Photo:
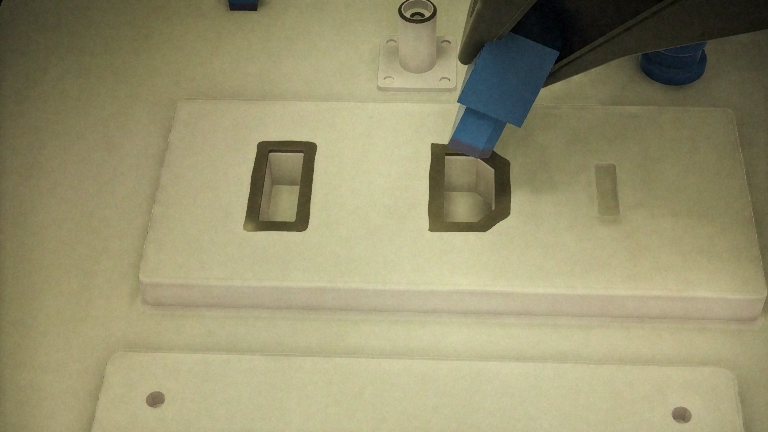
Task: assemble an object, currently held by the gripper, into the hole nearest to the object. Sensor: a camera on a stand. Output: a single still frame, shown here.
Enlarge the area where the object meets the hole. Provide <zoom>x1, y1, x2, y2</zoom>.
<zoom>270, 0, 610, 340</zoom>
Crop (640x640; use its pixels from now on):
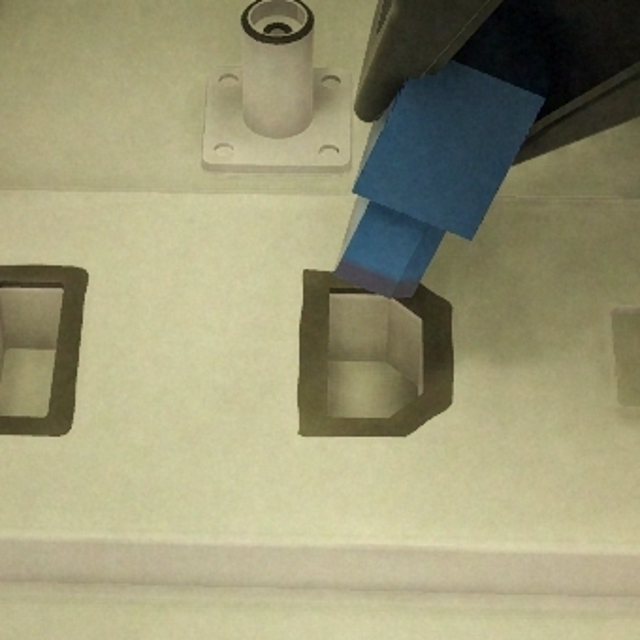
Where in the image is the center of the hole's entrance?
[375, 351]
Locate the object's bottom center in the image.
[381, 252]
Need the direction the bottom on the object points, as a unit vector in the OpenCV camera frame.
[-0.35, 0.76, 0.55]
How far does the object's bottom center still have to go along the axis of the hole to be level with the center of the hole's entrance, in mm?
14.9 mm
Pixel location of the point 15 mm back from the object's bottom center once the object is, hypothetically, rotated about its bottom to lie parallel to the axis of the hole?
[386, 141]
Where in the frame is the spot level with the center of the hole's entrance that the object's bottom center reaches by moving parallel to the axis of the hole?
[377, 352]
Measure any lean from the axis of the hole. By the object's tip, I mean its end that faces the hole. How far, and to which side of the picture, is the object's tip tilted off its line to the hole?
21° to the left
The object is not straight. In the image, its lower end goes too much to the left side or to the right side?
left
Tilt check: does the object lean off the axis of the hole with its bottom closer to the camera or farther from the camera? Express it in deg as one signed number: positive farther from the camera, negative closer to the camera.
-14
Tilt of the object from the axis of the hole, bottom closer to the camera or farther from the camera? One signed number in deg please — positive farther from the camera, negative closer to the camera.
-14
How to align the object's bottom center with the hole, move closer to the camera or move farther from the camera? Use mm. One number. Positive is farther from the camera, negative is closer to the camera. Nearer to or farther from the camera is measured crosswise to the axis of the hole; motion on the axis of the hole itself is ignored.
0.1
